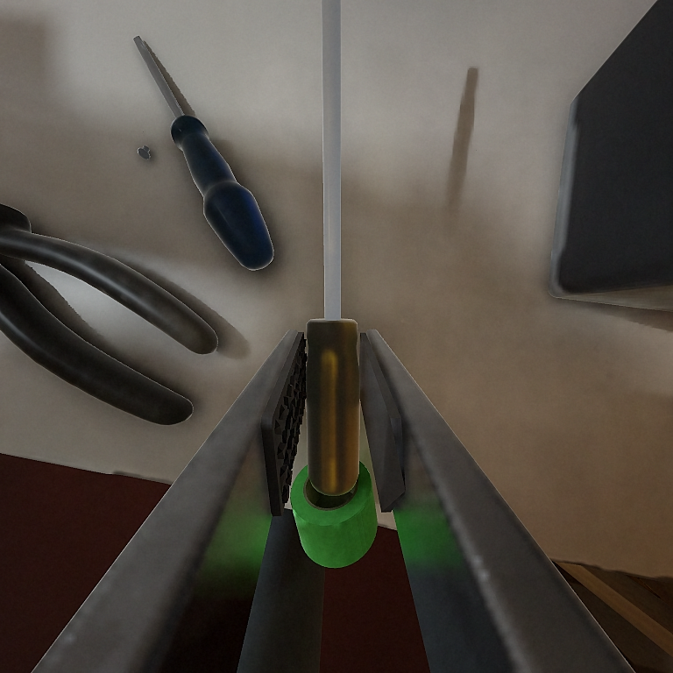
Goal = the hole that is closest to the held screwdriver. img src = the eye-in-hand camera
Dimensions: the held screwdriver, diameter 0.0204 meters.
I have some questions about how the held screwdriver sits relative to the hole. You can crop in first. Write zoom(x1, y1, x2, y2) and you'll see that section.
zoom(250, 240, 530, 520)
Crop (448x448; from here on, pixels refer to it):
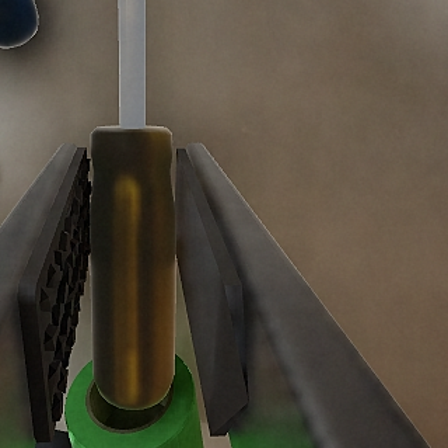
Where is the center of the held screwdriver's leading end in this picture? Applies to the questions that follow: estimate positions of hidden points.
(133, 386)
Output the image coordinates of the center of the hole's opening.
(129, 390)
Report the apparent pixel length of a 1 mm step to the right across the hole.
3.9
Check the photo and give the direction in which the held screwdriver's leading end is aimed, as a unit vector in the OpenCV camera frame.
[0.01, 0.99, 0.16]
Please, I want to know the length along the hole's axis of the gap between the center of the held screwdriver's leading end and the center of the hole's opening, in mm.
3.2 mm
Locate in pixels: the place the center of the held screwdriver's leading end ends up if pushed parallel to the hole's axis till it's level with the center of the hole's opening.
(135, 396)
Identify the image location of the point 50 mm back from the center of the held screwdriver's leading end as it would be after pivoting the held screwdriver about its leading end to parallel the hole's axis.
(97, 203)
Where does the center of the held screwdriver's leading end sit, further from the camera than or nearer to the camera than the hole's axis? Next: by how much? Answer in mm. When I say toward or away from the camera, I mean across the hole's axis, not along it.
Nearer, 2.2 mm
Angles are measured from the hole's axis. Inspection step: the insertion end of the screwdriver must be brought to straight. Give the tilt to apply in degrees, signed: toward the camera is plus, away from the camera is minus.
-5°
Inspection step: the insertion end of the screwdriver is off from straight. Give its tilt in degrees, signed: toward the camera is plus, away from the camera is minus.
5°
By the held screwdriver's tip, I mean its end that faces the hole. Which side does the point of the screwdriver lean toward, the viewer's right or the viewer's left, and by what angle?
The viewer's left, 9°
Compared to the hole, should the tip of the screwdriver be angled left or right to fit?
Right.
